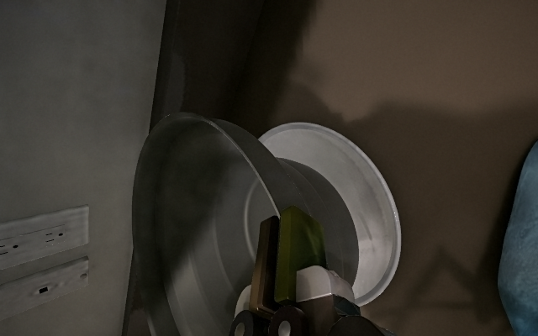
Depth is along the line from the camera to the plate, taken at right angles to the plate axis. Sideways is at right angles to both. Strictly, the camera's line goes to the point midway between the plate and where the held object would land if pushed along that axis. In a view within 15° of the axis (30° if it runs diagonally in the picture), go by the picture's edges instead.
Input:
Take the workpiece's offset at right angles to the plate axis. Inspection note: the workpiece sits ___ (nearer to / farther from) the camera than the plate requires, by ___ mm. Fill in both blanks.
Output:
Nearer to, 3.0 mm
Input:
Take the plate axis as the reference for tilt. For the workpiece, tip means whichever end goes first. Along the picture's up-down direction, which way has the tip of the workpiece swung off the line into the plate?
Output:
Downward
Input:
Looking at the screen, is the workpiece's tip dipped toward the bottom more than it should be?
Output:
Yes
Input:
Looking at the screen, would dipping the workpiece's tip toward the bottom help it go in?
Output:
No
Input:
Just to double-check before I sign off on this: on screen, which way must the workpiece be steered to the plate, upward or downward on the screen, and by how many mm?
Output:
Upward, 10.5 mm
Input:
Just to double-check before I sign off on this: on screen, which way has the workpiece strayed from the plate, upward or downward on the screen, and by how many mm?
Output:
Downward, 10.5 mm
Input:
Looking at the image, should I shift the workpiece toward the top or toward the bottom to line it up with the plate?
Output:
Shift it toward the top of the image.
